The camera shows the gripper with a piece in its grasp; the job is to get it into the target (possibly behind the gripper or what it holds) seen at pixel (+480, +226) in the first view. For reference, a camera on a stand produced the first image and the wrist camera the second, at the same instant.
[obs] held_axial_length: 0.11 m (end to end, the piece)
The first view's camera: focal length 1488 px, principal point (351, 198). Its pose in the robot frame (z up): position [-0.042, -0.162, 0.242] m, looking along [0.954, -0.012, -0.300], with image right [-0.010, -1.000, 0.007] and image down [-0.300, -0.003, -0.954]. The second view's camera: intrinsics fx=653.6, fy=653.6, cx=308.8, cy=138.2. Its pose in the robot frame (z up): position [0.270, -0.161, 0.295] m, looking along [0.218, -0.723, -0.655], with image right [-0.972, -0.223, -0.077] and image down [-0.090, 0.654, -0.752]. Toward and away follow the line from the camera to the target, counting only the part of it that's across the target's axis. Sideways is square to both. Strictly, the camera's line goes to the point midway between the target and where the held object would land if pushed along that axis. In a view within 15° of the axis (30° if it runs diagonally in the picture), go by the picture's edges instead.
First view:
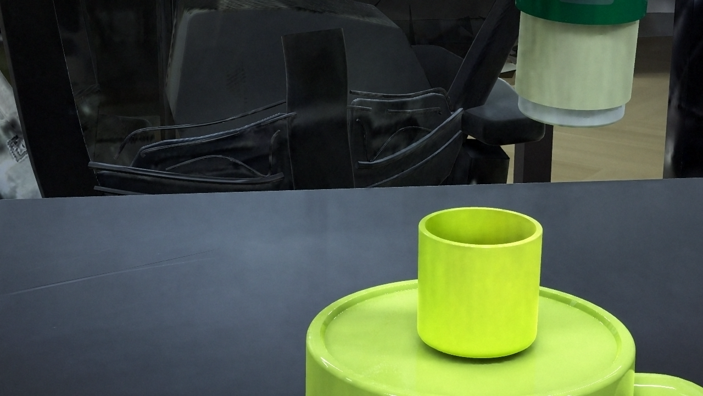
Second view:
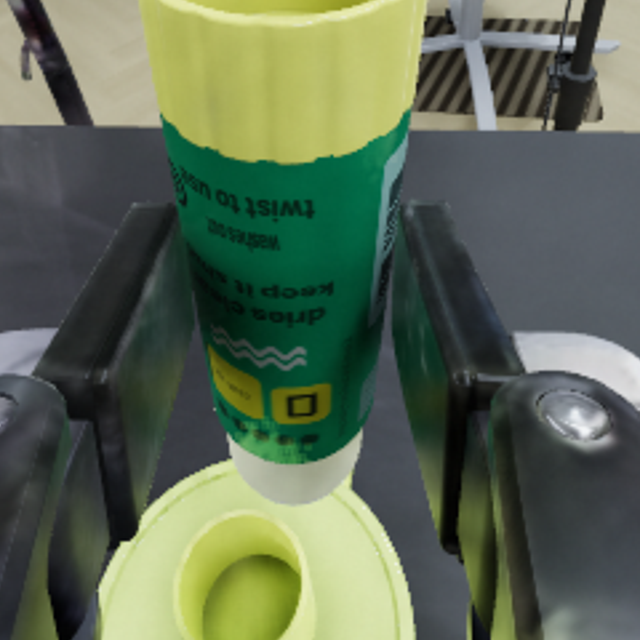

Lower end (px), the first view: (570, 111)
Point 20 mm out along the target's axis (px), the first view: (483, 148)
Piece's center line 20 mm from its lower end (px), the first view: (578, 29)
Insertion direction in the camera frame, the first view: [-0.01, 0.95, 0.30]
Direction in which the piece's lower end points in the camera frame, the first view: [-0.03, 0.93, 0.37]
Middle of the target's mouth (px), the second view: (240, 582)
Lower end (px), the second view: (295, 443)
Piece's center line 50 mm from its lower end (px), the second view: (291, 300)
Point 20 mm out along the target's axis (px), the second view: (226, 552)
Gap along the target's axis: 32.2 mm
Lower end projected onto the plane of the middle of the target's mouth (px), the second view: (307, 502)
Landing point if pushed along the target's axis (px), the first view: (563, 241)
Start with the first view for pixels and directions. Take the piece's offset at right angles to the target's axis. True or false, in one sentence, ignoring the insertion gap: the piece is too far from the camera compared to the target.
False, it is not too far from the camera.
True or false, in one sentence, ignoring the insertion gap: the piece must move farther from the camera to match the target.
True, it must move farther from the camera.
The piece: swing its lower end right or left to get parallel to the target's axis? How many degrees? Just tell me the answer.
Right, 2°
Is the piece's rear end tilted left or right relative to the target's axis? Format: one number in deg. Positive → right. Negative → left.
+2
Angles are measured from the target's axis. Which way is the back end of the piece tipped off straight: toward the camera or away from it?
The back end is tipped toward the camera.
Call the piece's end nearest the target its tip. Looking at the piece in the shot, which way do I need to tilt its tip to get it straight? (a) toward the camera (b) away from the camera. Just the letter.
a
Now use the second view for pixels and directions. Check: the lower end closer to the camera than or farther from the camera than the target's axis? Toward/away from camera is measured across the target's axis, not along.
Farther
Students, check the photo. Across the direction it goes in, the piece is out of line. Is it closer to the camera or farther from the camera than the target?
Farther
